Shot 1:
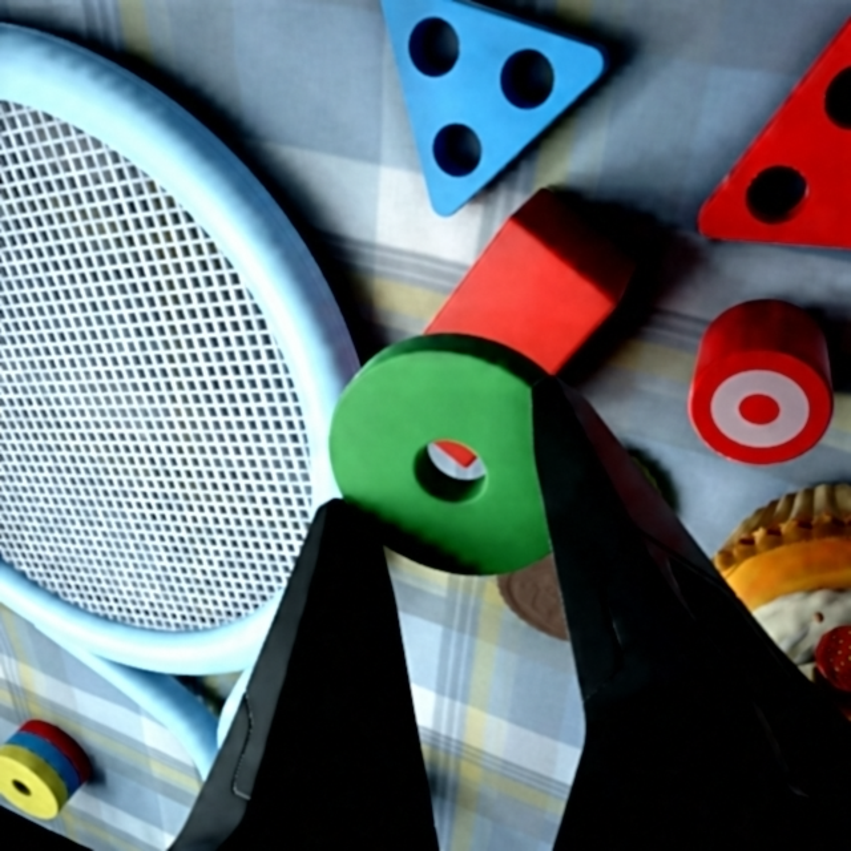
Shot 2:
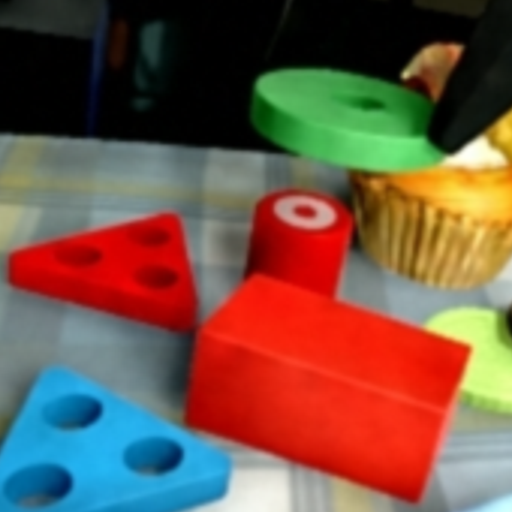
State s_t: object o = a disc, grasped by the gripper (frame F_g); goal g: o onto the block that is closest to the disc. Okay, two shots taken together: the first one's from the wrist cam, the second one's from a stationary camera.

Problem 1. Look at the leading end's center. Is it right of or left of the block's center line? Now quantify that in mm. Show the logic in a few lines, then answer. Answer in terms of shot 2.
Leading end at (351, 133), block at (343, 335)
Gap along the axis ≈ 47.6 mm
Pushed straight on, it lands at (314, 310)
Its miss has a component of 33.5 px left
Scale that way ≈ 4.23 px/mm
Offset = 33.5 / 4.23 = 7.9 mm
So: Left, 7.9 mm

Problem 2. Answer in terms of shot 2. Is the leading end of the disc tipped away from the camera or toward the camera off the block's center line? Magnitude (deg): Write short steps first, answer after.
If it were straight, the disc would be seen about 68° from end-on
It's seen about 71° from end-on
Its tail end leans 71 - 68 = 3° away from the camera, so its leading end points toward the camera
So: Toward, 3°

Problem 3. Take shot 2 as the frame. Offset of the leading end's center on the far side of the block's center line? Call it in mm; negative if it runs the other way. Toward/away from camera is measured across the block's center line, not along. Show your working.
Shot 2: leading end at (351, 133), block at (343, 335)
Shot 1: leading end at (461, 448), block at (485, 355)
Let g be the gap along the axis, d the offset away from shot 2's camera, and s the offset to the right in shot 2
s ≈ -7.9 mm
In shot 2 it looks 43.7 mm out along the axis: 0.82 g + 0.57 d + 0.01 s = 43.7
In shot 1 it looks 6.4 mm across the axis (right is positive): 0.98 d + 0.21 s = 6.4
Solving: g = 47.7 mm, d = 8.2 mm
So: 8.2

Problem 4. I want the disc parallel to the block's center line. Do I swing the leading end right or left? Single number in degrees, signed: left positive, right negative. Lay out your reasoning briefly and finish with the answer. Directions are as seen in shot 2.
Leading end at (351, 133)
10 mm back along its center line: (360, 91)
If it were straight, that would be at (360, 92)
The difference has a component of 0.7 px left
At about 4.66 px/mm, that's 0.7 / 4.66 = 0.2 mm
Its tail end leans asin(0.2 / 10) = 1° that way, so its leading end points right
So: 1
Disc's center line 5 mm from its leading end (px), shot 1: (454, 463)
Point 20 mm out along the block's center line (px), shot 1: (457, 393)
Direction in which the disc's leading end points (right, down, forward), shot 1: [0.29, -0.49, 0.82]
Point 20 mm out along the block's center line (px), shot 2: (359, 264)
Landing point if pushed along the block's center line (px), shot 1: (531, 343)

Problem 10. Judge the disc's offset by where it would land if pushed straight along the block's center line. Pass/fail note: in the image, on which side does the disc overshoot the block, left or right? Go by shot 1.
Right

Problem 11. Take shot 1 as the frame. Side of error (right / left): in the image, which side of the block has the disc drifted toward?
Right

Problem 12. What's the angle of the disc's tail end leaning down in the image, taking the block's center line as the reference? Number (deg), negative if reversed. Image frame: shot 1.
1
